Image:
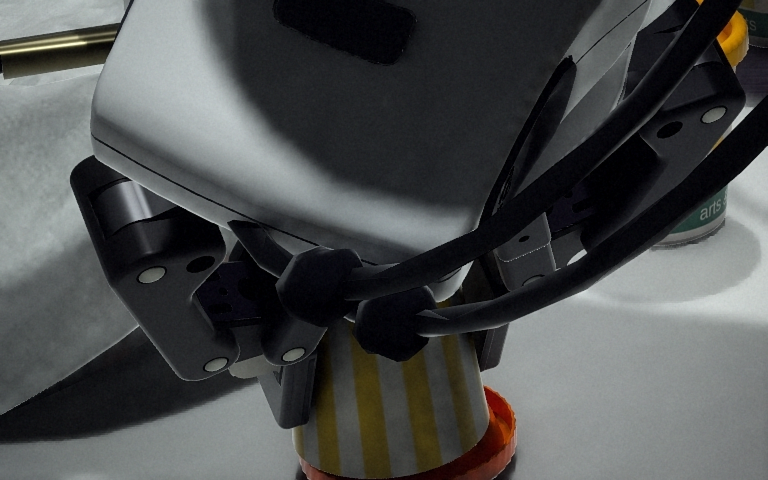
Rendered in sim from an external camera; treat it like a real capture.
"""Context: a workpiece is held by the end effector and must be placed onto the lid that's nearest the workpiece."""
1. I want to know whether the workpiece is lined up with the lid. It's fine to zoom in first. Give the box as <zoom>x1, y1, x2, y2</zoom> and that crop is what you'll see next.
<zoom>170, 120, 530, 480</zoom>
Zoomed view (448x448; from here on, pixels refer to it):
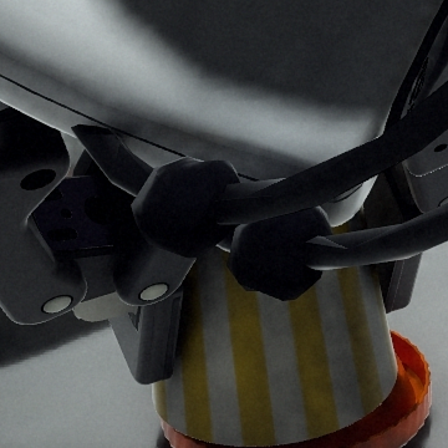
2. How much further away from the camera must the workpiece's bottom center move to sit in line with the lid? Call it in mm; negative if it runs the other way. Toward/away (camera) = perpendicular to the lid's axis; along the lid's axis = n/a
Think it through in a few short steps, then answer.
Bottom at x=274, y=381, lid at x=293, y=378
Gap along the axis ≈ 2.4 mm
Pushed straight on, it lands at x=275, y=392
Its miss has a component of 12.8 px closer to the camera
Scale that way ≈ 2.75 px/mm
Offset = 12.8 / 2.75 = 4.7 mm
Answer: 4.7
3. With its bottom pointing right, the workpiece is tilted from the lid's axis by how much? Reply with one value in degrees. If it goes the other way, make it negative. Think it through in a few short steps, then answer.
Bottom at x=274, y=381
10 mm back along its center line: x=268, y=335
If it were straight, that would be at x=270, y=335
The difference has a component of 1.5 px left
At about 5.38 px/mm, that's 1.5 / 5.38 = 0.3 mm
Its rear end leans asin(0.3 / 10) = 2° that way, so its bottom points right
Answer: 2
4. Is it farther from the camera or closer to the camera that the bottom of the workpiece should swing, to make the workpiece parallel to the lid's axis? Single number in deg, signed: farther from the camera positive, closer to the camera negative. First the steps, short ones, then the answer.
Bottom at x=274, y=381
10 mm back along its center line: x=268, y=335
If it were straight, that would be at x=270, y=335
The difference has a component of 0.5 px farther from the camera
At about 2.71 px/mm, that's 0.5 / 2.71 = 0.2 mm
Its rear end leans asin(0.2 / 10) = 1° that way, so its bottom points closer to the camera
Answer: 1
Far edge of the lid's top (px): x=287, y=322
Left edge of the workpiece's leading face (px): x=152, y=396
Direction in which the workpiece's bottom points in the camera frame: [0.12, 0.89, 0.44]
